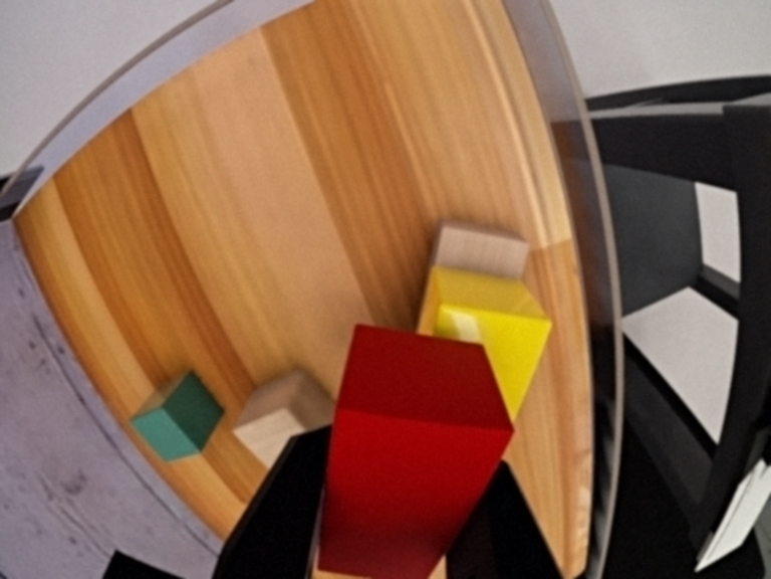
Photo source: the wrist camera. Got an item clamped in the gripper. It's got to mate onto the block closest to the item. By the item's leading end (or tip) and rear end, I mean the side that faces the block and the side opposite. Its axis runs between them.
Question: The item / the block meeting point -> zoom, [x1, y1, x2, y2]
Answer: [250, 90, 730, 570]
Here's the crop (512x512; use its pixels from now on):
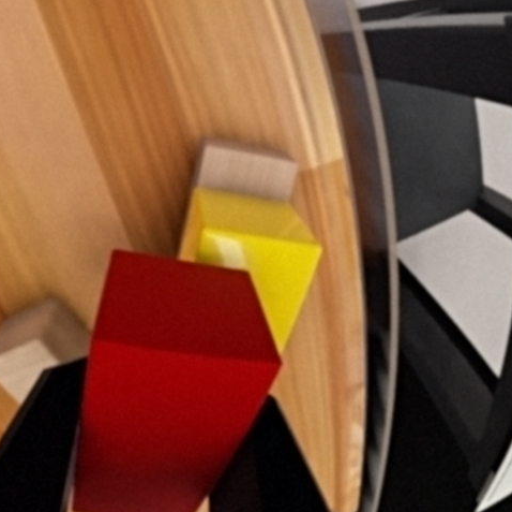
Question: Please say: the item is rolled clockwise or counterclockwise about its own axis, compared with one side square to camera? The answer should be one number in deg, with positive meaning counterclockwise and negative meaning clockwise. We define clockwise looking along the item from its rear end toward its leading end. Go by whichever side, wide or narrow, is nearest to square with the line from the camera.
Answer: -10
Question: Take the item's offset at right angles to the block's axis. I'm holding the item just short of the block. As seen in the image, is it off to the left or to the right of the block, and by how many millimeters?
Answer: To the left, 20 mm
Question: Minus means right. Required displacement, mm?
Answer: -20 mm
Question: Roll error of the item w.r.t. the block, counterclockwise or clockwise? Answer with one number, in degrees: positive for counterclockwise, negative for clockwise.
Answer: -1
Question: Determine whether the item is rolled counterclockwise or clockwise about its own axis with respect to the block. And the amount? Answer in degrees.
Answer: clockwise, 1 degree
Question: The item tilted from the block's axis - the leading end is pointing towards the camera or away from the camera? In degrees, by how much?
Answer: towards, 1 degree
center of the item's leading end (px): [155, 365]
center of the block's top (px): [232, 344]
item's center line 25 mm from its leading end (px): [153, 449]
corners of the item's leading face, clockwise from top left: [111, 247], [251, 270], [185, 440], [85, 427]
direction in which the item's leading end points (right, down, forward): [0.03, -0.38, 0.93]
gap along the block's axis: 8 mm
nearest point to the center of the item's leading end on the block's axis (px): [235, 364]
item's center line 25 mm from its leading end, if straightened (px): [151, 448]
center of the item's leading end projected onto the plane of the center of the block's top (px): [156, 344]
